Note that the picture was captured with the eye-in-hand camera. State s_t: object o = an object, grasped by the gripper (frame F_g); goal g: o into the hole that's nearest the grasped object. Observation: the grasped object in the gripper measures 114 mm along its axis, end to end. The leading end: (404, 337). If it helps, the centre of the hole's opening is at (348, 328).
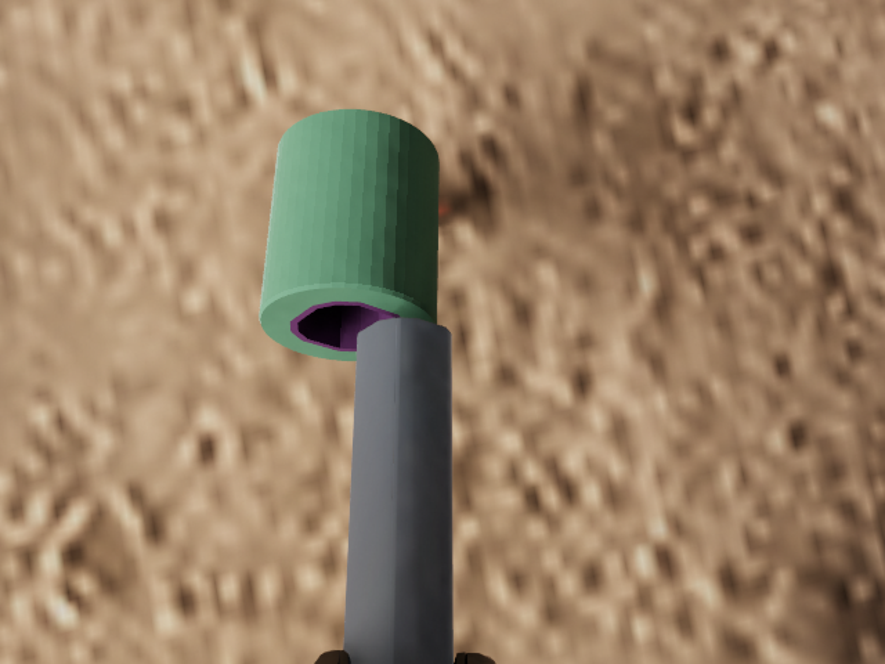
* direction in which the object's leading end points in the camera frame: [0.00, -0.91, 0.41]
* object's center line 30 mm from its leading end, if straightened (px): (397, 572)
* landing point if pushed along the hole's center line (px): (405, 313)
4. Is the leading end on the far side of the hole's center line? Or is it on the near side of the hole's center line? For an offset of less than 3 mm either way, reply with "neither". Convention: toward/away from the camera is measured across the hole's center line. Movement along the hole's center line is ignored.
near side
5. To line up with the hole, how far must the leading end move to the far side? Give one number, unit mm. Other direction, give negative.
5
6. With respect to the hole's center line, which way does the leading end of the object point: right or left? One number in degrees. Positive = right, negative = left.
-0.6
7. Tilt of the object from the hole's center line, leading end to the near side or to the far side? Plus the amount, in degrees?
near side, 0.6°
